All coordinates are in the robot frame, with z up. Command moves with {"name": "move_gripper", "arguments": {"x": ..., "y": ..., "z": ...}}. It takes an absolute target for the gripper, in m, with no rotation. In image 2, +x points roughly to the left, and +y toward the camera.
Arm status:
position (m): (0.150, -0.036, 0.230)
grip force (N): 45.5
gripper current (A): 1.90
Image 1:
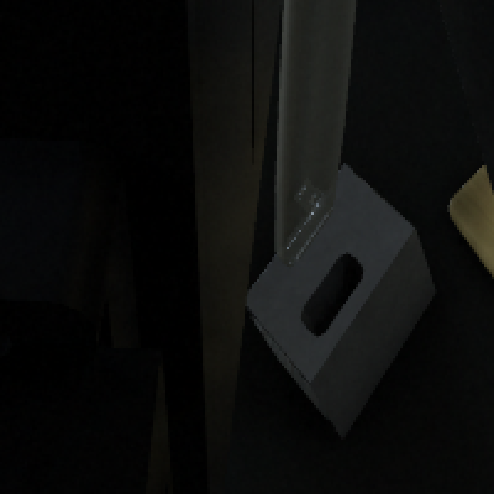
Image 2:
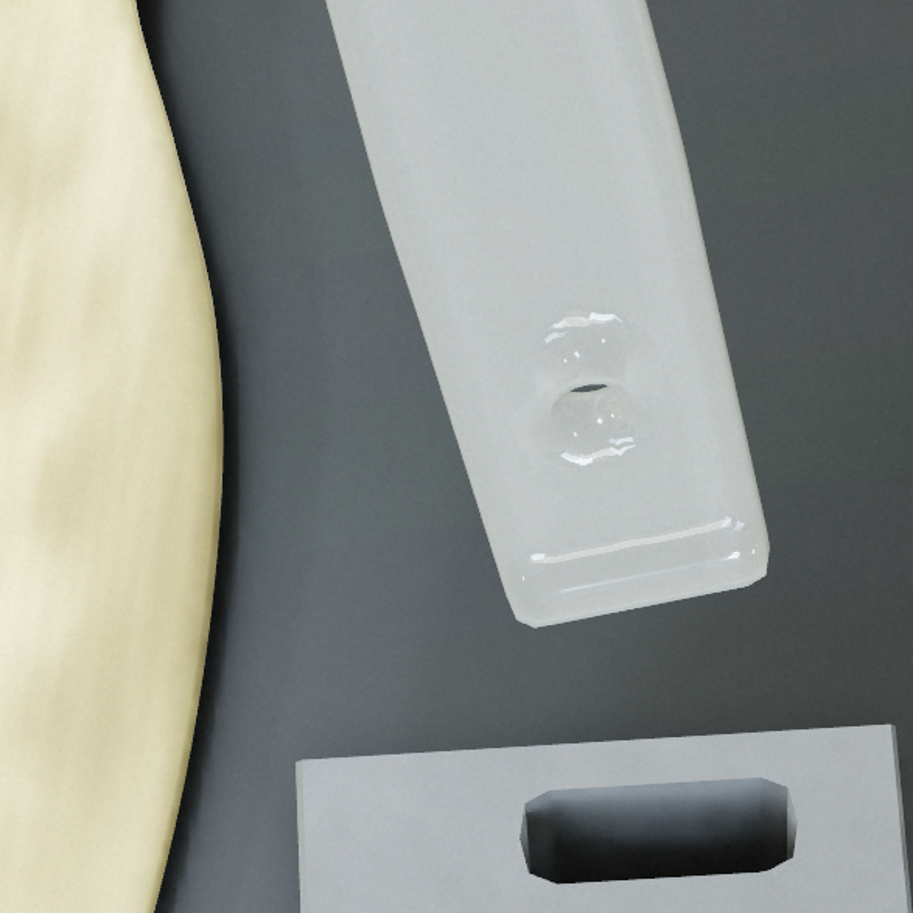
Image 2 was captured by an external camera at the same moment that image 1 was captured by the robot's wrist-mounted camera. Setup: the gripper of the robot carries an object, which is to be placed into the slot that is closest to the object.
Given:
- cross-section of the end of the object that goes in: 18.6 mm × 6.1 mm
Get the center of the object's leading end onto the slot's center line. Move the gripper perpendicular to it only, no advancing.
{"name": "move_gripper", "arguments": {"x": 0.150, "y": -0.036, "z": 0.230}}
